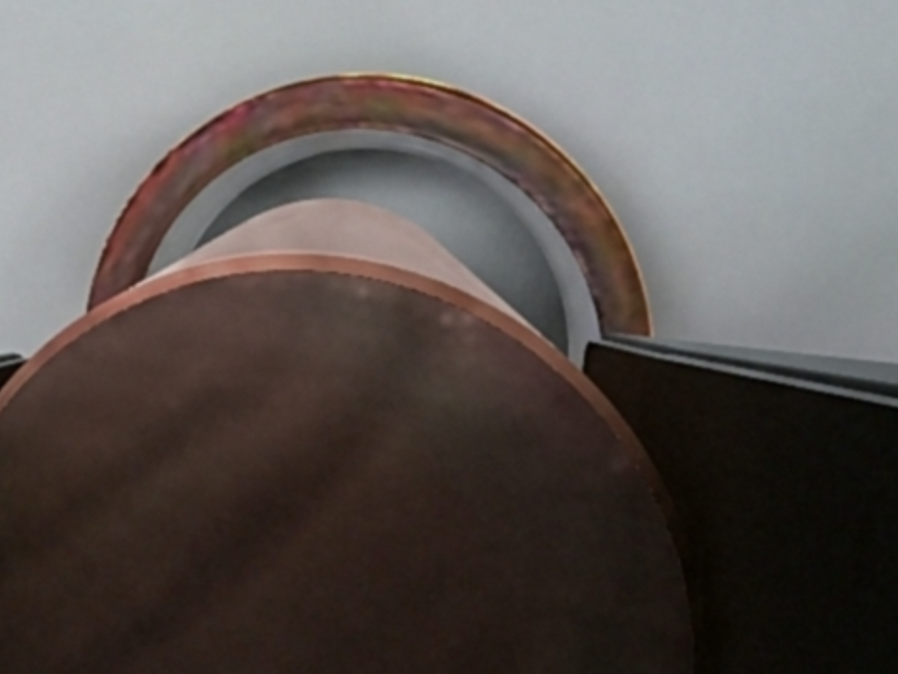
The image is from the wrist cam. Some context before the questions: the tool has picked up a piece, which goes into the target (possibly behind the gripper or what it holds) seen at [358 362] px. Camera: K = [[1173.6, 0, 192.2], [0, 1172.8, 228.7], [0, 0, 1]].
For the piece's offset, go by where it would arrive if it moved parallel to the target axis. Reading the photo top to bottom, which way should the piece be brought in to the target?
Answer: Toward the bottom

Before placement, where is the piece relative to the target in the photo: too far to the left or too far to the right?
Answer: It's too far to the left.

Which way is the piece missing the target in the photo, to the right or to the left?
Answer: It's missing it to the left.

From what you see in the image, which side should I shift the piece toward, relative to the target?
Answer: The right

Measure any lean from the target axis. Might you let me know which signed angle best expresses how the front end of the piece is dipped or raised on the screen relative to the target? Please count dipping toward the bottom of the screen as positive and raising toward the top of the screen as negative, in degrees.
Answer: -3.8°

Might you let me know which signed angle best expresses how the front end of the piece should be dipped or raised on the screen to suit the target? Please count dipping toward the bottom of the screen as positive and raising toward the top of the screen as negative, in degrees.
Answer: +3.8°

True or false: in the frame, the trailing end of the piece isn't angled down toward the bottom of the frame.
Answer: False
